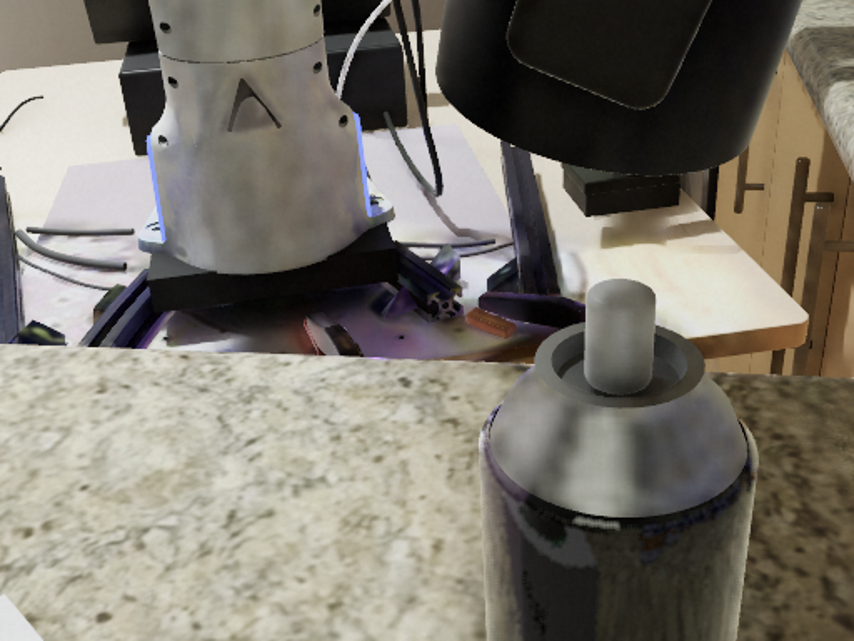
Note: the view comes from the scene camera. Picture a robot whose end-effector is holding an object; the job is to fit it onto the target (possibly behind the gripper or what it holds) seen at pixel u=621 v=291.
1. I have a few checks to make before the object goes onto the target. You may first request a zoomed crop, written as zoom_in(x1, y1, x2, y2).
zoom_in(350, 0, 850, 500)
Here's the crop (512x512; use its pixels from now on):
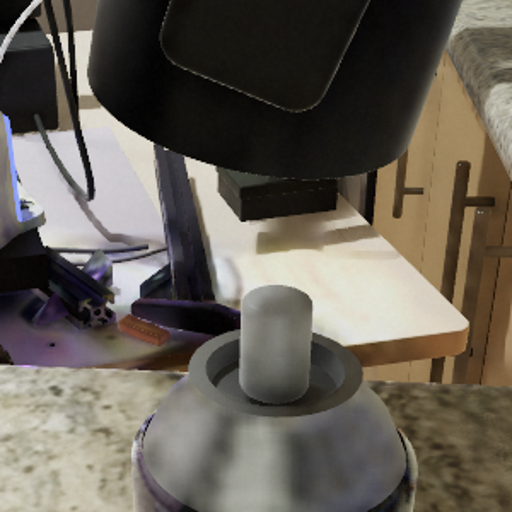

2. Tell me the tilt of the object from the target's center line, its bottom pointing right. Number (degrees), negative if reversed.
-12

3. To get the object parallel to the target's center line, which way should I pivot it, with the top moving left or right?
left

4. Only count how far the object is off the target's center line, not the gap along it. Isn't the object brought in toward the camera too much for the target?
No

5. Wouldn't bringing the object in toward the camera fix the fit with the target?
Yes

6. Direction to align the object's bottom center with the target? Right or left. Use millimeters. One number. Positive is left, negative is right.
-5

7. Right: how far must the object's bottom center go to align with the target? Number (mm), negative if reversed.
+5

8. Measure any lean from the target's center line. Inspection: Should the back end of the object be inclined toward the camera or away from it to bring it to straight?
The back end should be inclined 7° away from the camera.

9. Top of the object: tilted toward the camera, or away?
Toward

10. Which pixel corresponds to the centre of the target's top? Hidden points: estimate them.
[277, 297]

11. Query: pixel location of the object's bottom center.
[248, 95]

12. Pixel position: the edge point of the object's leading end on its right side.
[411, 126]

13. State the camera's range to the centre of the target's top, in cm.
17.8 cm

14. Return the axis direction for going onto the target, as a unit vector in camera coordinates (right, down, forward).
[0.06, 0.87, 0.49]

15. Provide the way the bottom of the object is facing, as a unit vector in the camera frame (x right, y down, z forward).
[-0.13, 0.78, 0.62]

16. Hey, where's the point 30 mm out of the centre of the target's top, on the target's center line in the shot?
[283, 125]

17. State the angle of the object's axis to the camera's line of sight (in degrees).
66°

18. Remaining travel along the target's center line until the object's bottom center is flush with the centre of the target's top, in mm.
34 mm

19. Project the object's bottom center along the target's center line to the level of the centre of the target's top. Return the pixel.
[244, 286]
